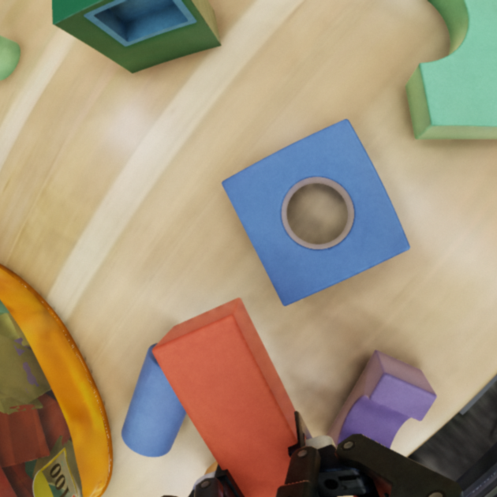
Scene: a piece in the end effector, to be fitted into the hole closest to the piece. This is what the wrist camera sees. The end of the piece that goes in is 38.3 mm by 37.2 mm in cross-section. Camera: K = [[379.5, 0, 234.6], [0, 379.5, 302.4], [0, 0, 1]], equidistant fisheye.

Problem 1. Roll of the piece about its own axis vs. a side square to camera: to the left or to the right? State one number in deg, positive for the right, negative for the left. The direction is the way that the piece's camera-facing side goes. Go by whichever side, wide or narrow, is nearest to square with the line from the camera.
-16
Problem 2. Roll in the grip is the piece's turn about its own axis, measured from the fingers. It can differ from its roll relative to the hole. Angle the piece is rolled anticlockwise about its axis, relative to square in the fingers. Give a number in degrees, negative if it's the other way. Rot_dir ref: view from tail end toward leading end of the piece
-1
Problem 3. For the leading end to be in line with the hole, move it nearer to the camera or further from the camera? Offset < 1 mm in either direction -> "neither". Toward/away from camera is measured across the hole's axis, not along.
further
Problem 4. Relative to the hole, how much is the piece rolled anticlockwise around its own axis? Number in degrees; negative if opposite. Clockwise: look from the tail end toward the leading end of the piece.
-8
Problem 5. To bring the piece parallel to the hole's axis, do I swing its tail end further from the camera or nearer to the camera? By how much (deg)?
further, 4°
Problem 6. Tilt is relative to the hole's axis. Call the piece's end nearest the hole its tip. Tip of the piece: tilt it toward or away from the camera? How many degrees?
Toward, 4°
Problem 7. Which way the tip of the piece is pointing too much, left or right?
It points too much to the left.
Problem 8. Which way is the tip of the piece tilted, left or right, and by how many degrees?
Left, 15 degrees
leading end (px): (198, 320)
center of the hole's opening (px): (142, 17)
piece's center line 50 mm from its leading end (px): (246, 415)
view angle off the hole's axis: 56°
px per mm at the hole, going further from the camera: 1.0
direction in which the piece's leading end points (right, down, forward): [-0.43, -0.89, -0.14]
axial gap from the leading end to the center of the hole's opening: 160.4 mm
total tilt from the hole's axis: 16°
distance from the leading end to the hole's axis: 22.4 mm
